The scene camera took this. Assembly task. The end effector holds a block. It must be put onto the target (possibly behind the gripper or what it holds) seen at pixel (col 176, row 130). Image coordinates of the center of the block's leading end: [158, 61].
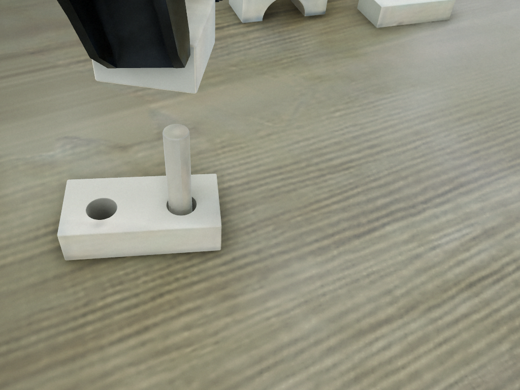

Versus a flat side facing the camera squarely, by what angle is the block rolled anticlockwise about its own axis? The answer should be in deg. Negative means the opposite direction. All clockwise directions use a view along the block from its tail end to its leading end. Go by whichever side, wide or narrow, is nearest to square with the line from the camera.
-17
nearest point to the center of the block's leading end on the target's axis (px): [171, 56]
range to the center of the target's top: 18.4 cm
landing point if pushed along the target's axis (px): [164, 136]
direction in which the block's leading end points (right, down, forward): [-0.07, 0.71, 0.70]

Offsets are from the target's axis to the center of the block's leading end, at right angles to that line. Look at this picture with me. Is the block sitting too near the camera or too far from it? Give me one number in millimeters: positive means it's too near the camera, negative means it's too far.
+3 mm

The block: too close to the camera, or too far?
Too close
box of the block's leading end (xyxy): [94, 32, 215, 95]
